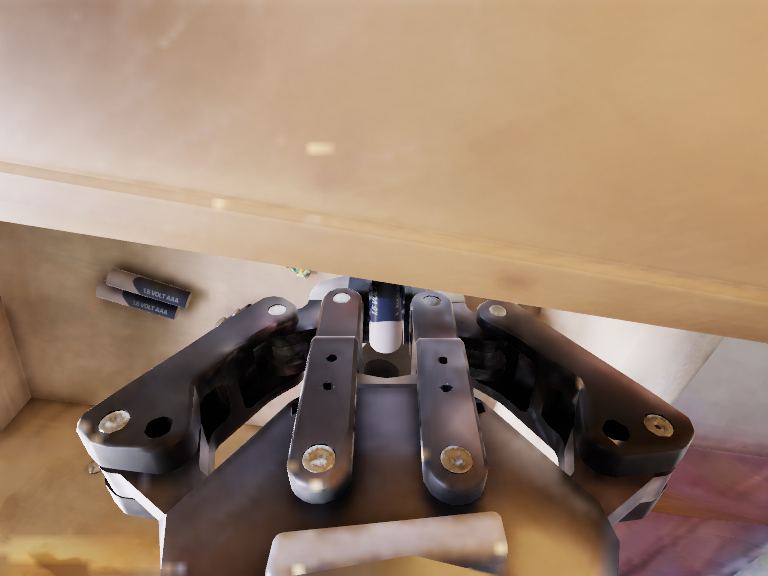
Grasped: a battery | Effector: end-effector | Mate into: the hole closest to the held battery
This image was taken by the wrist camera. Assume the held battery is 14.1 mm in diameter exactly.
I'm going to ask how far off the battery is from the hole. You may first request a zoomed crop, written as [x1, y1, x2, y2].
[280, 240, 480, 440]
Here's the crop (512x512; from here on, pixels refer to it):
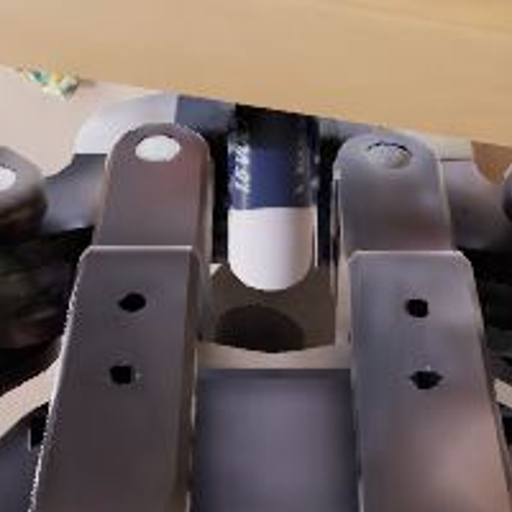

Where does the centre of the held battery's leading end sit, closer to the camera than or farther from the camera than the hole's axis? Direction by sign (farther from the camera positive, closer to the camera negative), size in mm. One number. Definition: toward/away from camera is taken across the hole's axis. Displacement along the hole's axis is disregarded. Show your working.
Leading end at (270, 264), hole at (259, 336)
Gap along the axis ≈ 11.2 mm
Pushed straight in, it lands at (261, 313)
Its miss has a component of 23.7 px farther from the camera
Scale that way ≈ 3.83 px/mm
Offset = 23.7 / 3.83 = 6.2 mm
Answer: 6.2

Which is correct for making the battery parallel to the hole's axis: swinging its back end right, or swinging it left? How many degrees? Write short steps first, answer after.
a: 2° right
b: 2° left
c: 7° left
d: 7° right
Leading end at (270, 264)
30 mm back along its center line: (271, 137)
If it were straight, that would be at (297, 120)
The difference has a component of 21.8 px left
At about 6.31 px/mm, that's 21.8 / 6.31 = 3.5 mm
Its back end leans asin(3.5 / 30) = 7° that way, so its leading end points right
Answer: d

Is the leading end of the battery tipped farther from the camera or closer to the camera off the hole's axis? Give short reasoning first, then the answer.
Leading end at (270, 264)
30 mm back along its center line: (271, 137)
If it were straight, that would be at (297, 120)
The difference has a component of 17.4 px closer to the camera
At about 3.37 px/mm, that's 17.4 / 3.37 = 5.2 mm
Its back end leans asin(5.2 / 30) = 10° that way, so its leading end points farther from the camera
Answer: farther
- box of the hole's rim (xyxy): [212, 305, 305, 370]
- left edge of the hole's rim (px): (213, 327)
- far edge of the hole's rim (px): (264, 306)
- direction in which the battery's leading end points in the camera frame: [-0.01, 0.75, 0.66]
